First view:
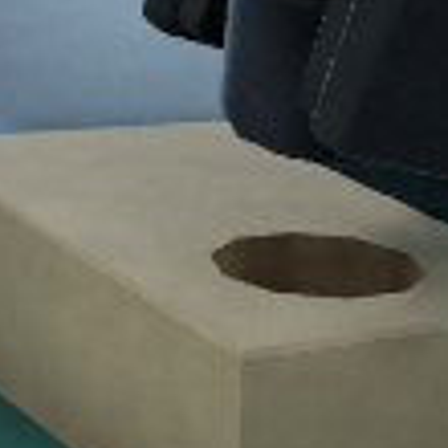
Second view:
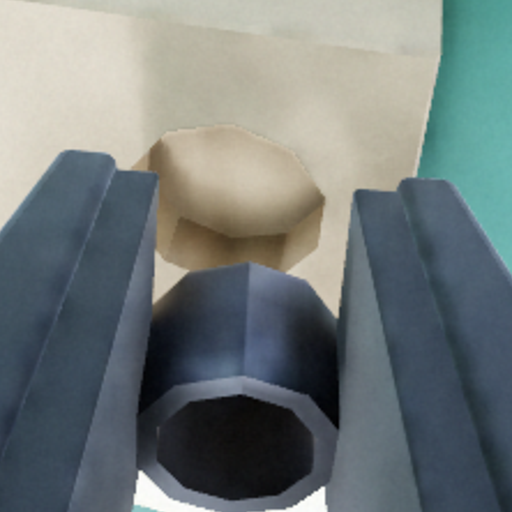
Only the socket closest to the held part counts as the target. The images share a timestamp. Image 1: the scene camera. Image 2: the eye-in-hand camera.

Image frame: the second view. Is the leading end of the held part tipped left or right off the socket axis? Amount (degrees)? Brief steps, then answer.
Leading end at (242, 333)
10 mm back along its center line: (236, 440)
If it were straight, that would be at (217, 437)
The difference has a component of 18.7 px right
At about 14.74 px/mm, that's 18.7 / 14.74 = 1.3 mm
Its tail end leans asin(1.3 / 10) = 7° that way, so its leading end points left
Answer: Left, 7°
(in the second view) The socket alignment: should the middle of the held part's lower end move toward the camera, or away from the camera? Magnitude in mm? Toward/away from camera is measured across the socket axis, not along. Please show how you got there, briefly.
The second view: leading end at (242, 333), socket at (225, 208)
The first view: leading end at (324, 130), socket at (318, 264)
Let g be the gap along the axis, d the offset away from the second view's camera, and s the offset to the right in the second view
s ≈ 3.9 mm
In the second view it looks 8.7 mm out along the axis: 0.63 g + 0.77 d - 0.03 s = 8.7
In the first view it looks 9.7 mm out along the axis: 0.96 g - 0.13 d - 0.26 s = 9.7
Solving: g = 11.4 mm, d = 2.1 mm
Answer: Toward, 2.1 mm
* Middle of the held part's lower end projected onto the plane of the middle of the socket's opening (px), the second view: (265, 237)
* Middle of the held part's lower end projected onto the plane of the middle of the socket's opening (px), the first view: (316, 281)
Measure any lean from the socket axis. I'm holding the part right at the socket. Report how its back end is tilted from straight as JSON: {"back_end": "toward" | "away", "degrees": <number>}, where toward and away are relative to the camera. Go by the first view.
{"back_end": "toward", "degrees": 6}
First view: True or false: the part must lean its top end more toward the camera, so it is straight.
False
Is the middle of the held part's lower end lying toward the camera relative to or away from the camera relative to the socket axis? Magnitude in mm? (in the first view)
Toward, 4.4 mm
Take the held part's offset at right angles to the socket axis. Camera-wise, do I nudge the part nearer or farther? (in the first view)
farther
